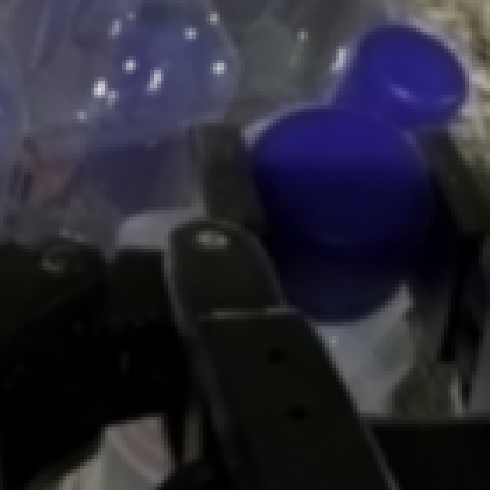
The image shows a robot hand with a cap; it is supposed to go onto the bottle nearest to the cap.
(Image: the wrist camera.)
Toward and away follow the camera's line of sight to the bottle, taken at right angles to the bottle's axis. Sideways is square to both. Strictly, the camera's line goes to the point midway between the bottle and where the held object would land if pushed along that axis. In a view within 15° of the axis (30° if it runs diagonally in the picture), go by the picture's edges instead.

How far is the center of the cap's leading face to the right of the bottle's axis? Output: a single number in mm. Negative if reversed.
-13
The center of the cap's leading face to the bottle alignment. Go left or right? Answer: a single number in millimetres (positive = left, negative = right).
-13
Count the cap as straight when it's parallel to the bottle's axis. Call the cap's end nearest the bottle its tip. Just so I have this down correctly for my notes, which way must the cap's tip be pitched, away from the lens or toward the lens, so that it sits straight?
Toward
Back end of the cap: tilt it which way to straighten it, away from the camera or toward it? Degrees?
Away from the camera, 10°
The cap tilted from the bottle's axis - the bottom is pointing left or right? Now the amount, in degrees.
Right, 9 degrees
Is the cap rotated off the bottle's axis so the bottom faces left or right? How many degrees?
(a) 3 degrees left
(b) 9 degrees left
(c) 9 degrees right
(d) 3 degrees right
c
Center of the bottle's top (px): (355, 332)
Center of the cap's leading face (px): (320, 248)
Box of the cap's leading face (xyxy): [230, 178, 408, 325]
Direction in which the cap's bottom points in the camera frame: [-0.05, 0.71, 0.71]
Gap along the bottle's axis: 18 mm
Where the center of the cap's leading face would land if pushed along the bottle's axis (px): (281, 308)
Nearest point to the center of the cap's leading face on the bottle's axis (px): (399, 274)
